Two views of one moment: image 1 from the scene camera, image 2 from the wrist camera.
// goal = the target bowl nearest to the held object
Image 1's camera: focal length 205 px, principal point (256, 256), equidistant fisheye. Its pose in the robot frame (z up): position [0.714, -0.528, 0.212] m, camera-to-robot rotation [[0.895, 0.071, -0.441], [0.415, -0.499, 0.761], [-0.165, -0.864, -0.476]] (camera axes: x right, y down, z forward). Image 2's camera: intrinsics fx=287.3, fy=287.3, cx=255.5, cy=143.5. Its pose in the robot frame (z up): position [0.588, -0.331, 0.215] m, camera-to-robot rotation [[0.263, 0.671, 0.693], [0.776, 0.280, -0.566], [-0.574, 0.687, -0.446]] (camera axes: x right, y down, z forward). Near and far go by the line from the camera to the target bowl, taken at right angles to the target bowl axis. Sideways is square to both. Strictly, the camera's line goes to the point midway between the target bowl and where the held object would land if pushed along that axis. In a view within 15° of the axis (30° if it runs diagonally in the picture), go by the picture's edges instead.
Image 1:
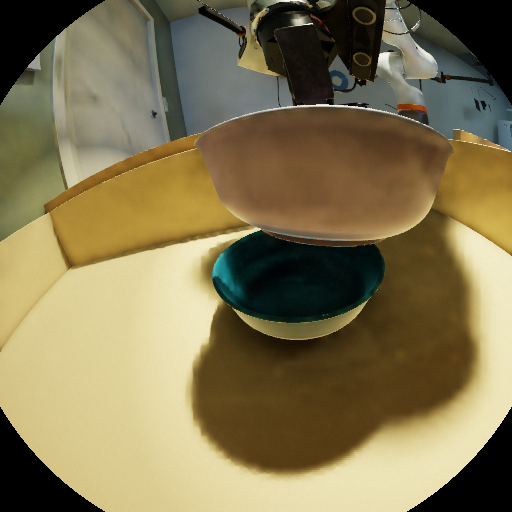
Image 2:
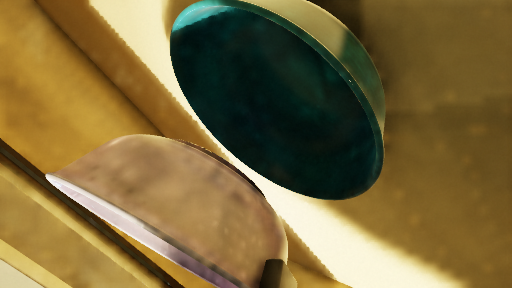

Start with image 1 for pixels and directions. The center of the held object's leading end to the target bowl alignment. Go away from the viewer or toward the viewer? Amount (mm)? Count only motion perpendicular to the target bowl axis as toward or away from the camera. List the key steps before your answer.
Image 1: leading end at (324, 223), target bowl at (297, 255)
Image 2: leading end at (212, 179), target bowl at (260, 121)
Let g be the gap along the axis, d the offset away from image 1's camera, and s the offset to the right in image 1
s ≈ 16.6 mm
In image 1 it looks 15.2 mm out along the axis: 0.87 g + 0.5 d - 0.03 s = 15.2
In image 2 it looks 40.2 mm out along the axis: 0.86 g - 0.41 d + 0.29 s = 40.2
Solving: g = 30.7 mm, d = -22.0 mm
Answer: Away, 22.0 mm
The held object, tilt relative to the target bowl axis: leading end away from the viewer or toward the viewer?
Toward
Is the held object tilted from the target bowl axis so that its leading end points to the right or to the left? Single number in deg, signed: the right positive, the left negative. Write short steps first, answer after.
Leading end at (324, 223)
30 mm back along its center line: (324, 164)
If it were straight, that would be at (320, 164)
The difference has a component of 5.4 px to the right
At about 2.07 px/mm, that's 5.4 / 2.07 = 2.6 mm
Its tail end leans asin(2.6 / 30) = 5° that way, so its leading end points to the left
Answer: -5
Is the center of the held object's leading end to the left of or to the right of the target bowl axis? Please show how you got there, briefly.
Leading end at (324, 223), target bowl at (297, 255)
Gap along the axis ≈ 30.6 mm
Pushed straight in, it lands at (324, 273)
Its miss has a component of 26.1 px to the right
Scale that way ≈ 1.58 px/mm
Offset = 26.1 / 1.58 = 16.5 mm
Answer: Right
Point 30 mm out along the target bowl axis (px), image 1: (293, 213)
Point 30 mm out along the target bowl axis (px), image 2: (222, 164)
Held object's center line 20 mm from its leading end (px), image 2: (191, 212)
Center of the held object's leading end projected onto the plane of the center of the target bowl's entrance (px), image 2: (246, 140)
